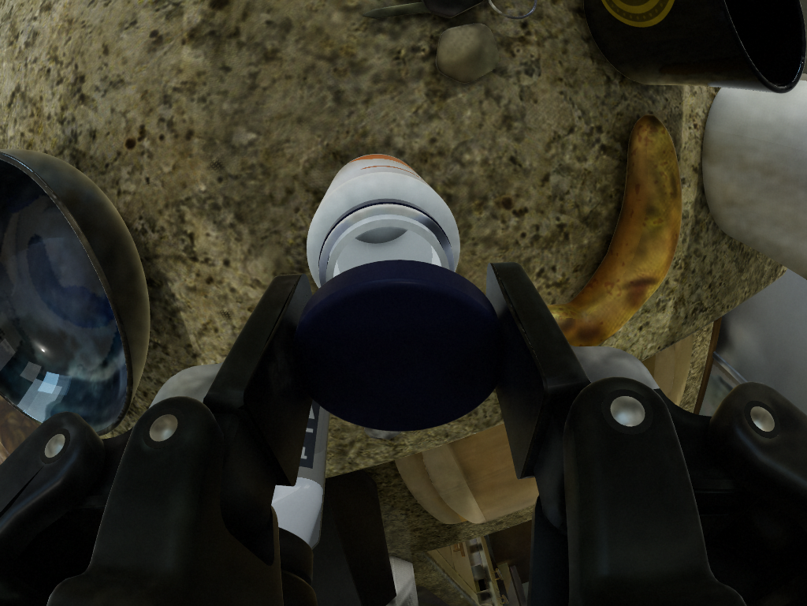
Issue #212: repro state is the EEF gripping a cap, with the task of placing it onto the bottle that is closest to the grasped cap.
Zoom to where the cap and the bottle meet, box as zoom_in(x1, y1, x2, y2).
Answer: zoom_in(170, 90, 550, 470)
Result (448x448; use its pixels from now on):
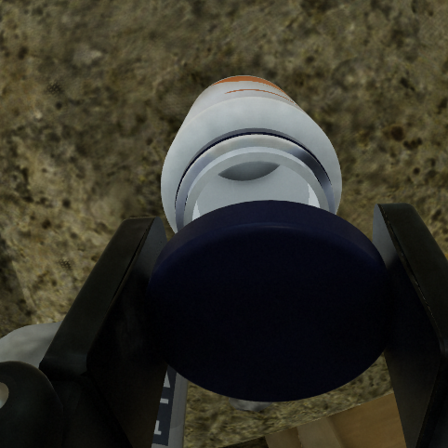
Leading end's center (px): (269, 304)
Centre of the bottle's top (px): (257, 223)
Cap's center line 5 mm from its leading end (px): (269, 326)
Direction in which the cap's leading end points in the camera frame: [-0.01, -0.60, 0.80]
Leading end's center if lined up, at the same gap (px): (270, 304)
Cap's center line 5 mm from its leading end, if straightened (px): (272, 322)
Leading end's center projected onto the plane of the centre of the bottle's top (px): (257, 223)

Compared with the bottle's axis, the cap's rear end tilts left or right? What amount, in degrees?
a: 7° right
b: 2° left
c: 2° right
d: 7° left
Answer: d

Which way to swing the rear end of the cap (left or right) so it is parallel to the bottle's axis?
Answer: Right

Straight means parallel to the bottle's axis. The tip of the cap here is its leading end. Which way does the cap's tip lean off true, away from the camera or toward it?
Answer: Toward
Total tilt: 10°
